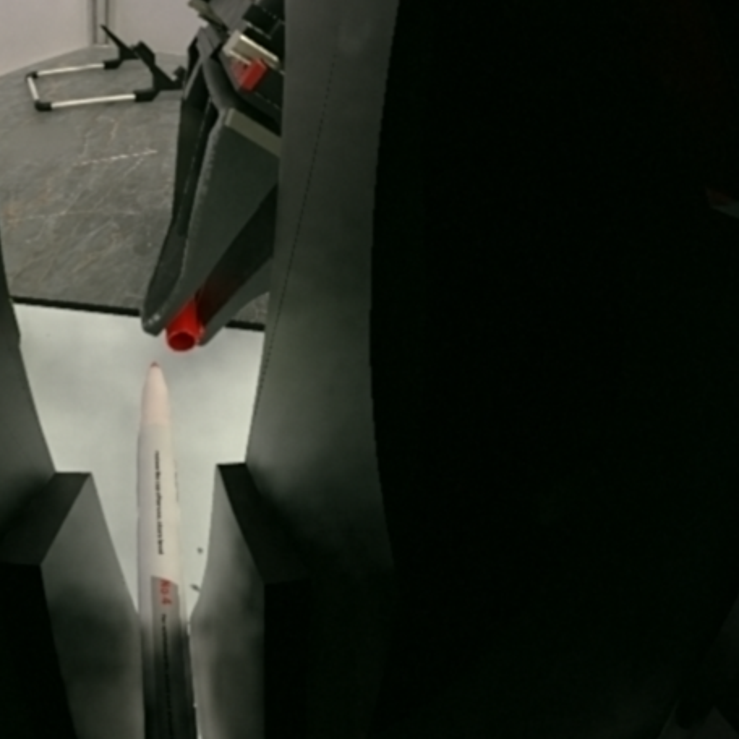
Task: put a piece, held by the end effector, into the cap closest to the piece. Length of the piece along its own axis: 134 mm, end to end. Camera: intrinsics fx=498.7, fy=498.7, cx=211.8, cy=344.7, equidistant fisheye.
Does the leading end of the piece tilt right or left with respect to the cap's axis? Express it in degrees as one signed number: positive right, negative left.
0
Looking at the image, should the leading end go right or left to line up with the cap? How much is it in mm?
9.3 mm right
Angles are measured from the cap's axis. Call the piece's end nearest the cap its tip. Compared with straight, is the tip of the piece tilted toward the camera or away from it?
The tip is tilted 11° away from the camera.
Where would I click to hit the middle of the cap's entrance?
(182, 341)
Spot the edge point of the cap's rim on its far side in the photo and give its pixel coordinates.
(182, 350)
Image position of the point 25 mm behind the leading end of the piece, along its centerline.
(155, 417)
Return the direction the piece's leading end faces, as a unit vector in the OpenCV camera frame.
[-0.10, -0.58, 0.81]
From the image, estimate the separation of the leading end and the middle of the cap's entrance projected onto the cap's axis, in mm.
7.3
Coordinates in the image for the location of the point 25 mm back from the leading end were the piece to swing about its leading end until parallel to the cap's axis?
(156, 428)
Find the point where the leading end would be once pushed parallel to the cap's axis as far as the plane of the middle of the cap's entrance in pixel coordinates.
(154, 347)
